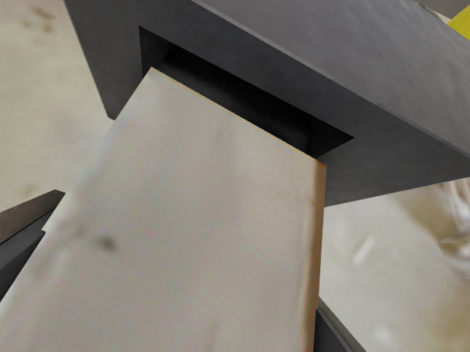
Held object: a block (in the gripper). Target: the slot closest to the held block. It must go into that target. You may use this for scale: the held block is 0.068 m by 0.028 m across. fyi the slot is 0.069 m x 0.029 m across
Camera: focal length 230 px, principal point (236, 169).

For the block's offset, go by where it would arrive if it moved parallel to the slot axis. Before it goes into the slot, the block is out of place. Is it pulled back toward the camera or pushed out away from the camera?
Pushed out
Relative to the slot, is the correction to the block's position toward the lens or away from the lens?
Toward the lens
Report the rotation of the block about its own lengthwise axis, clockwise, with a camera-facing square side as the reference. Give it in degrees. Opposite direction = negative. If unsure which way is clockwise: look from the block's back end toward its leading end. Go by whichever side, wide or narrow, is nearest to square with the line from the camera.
16
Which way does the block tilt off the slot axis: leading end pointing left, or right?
Left
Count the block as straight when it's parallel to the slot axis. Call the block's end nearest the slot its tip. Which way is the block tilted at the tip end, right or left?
Left
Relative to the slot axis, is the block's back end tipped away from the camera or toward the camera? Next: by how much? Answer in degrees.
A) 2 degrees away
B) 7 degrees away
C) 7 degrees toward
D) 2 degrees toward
C
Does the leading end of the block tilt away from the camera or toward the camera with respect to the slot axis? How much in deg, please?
7 degrees away
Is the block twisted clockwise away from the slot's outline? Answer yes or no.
Yes
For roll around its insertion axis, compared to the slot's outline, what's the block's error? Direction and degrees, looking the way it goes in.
Clockwise 6°
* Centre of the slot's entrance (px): (240, 113)
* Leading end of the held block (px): (232, 141)
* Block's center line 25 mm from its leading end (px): (213, 200)
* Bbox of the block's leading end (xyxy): [140, 66, 326, 186]
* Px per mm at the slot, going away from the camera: 1.8
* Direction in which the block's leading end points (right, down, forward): [0.24, -0.84, 0.49]
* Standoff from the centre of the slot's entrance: 5 mm
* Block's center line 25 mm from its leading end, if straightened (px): (209, 202)
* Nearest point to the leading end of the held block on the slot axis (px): (236, 124)
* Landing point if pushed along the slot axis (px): (235, 131)
